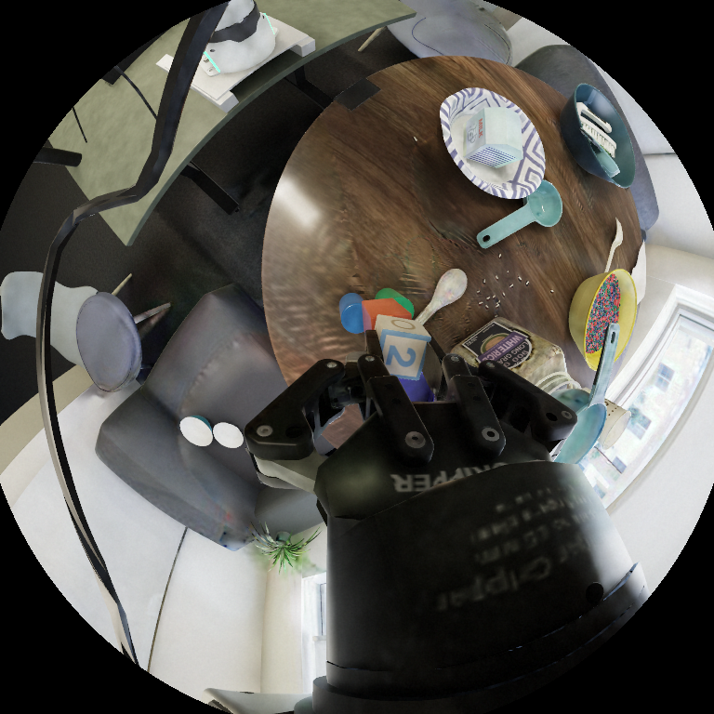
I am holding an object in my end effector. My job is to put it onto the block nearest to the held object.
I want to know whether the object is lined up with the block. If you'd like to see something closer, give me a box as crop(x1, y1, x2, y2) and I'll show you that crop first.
crop(330, 300, 430, 400)
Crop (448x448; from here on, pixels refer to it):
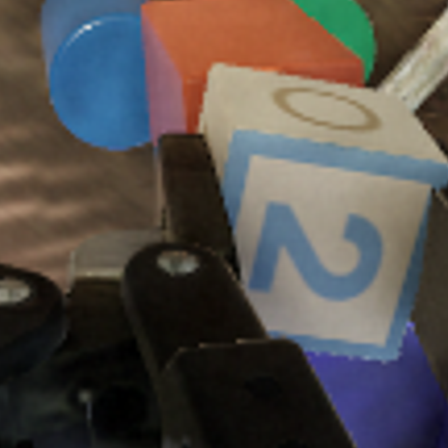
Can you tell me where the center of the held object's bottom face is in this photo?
(286, 169)
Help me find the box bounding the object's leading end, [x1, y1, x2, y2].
[173, 60, 401, 269]
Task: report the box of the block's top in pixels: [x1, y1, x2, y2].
[182, 57, 367, 252]
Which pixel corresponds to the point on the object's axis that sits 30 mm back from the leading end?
(320, 252)
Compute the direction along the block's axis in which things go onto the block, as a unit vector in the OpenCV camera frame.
[-0.10, -0.40, 0.91]
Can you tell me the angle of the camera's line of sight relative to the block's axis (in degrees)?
23°
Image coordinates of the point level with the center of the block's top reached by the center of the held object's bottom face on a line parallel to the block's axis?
(279, 157)
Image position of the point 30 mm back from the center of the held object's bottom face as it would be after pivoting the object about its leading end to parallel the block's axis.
(337, 244)
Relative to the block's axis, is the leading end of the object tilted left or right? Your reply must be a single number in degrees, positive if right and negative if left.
+4
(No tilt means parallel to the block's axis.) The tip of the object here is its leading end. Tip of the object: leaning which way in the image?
Right
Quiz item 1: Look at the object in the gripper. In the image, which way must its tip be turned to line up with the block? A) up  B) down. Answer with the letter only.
B
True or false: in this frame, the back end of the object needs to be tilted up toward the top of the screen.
True
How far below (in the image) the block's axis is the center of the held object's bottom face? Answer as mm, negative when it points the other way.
+0.3
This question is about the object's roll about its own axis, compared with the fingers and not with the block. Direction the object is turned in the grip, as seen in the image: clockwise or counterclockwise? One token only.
clockwise
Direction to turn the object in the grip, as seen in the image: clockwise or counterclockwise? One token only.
counterclockwise
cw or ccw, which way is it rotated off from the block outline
cw
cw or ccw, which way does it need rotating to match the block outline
ccw
